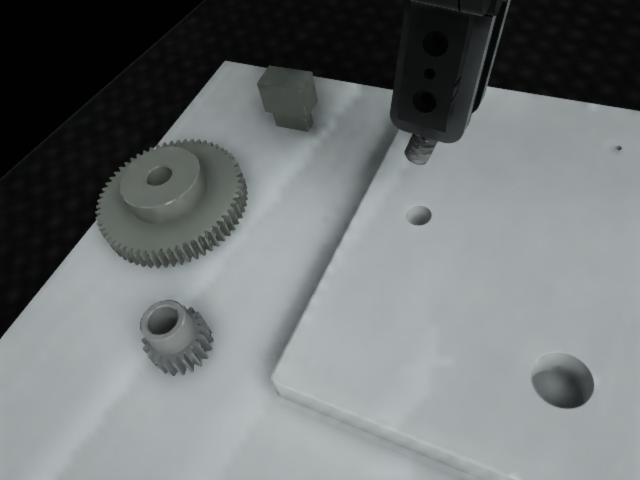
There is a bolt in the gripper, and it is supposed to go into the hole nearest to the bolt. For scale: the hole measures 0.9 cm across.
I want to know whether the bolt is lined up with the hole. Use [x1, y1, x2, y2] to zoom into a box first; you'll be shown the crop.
[360, 110, 480, 230]
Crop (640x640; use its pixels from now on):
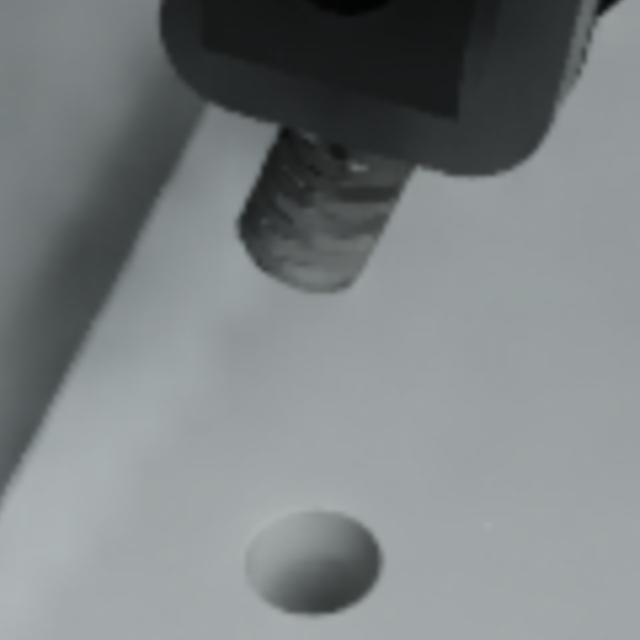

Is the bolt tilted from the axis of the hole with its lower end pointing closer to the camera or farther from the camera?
Closer

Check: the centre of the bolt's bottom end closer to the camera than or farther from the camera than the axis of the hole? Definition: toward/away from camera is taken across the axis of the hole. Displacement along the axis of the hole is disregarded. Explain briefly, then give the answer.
Lower end at (297,250), hole at (312,560)
Gap along the axis ≈ 27.5 mm
Pushed straight in, it lands at (305,531)
Its miss has a component of 29.0 px farther from the camera
Scale that way ≈ 11.51 px/mm
Offset = 29.0 / 11.51 = 2.5 mm
So: Farther

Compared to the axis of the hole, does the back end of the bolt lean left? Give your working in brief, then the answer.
Lower end at (297,250)
10 mm back along its center line: (359,123)
If it were straight, that would be at (294,130)
The difference has a component of 65.4 px right
At about 17.34 px/mm, that's 65.4 / 17.34 = 3.8 mm
Its back end leans asin(3.8 / 10) = 22° that way, so its lower end points left
So: No
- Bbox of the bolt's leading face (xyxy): [233, 204, 360, 296]
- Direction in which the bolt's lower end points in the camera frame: [-0.24, 0.64, 0.73]
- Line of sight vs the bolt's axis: 54°
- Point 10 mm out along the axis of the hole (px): (310,465)
